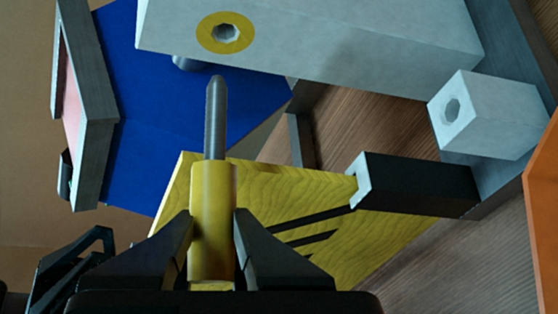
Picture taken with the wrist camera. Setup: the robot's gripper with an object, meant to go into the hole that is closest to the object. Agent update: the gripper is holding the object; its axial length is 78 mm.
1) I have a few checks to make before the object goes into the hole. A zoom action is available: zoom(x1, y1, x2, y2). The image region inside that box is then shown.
zoom(130, 0, 310, 180)
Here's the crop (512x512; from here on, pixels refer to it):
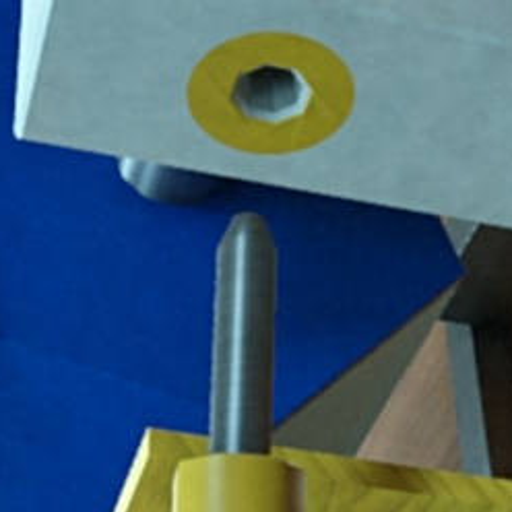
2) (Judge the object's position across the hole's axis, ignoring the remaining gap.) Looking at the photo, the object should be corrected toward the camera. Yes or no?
No
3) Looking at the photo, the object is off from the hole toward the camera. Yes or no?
Yes
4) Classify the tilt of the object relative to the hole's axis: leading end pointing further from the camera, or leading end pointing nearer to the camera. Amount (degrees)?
15 degrees nearer
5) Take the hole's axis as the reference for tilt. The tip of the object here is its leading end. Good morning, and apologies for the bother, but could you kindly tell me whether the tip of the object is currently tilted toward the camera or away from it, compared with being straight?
Toward
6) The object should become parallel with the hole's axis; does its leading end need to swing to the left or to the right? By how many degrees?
4 degrees left
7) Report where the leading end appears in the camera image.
(248, 217)
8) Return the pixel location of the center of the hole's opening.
(271, 95)
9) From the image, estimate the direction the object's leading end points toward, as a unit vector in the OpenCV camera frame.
[0.00, -0.95, 0.31]
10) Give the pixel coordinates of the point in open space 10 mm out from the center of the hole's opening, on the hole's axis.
(273, 143)
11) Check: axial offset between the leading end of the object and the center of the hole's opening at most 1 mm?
No
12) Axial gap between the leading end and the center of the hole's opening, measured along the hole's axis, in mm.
34.9 mm
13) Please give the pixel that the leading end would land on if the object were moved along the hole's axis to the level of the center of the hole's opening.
(241, 40)
